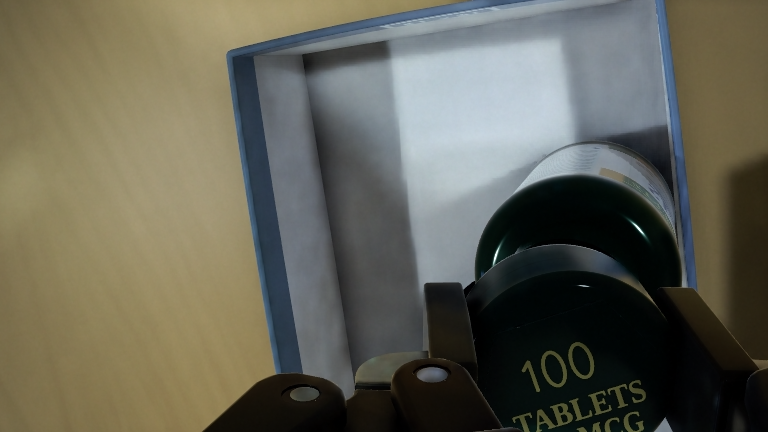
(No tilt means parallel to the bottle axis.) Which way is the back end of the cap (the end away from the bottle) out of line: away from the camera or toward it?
Away from the camera
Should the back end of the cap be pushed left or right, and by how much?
Left, 15.3°
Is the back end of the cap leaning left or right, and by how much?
Right, 15.3°
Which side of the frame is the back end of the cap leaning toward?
Right
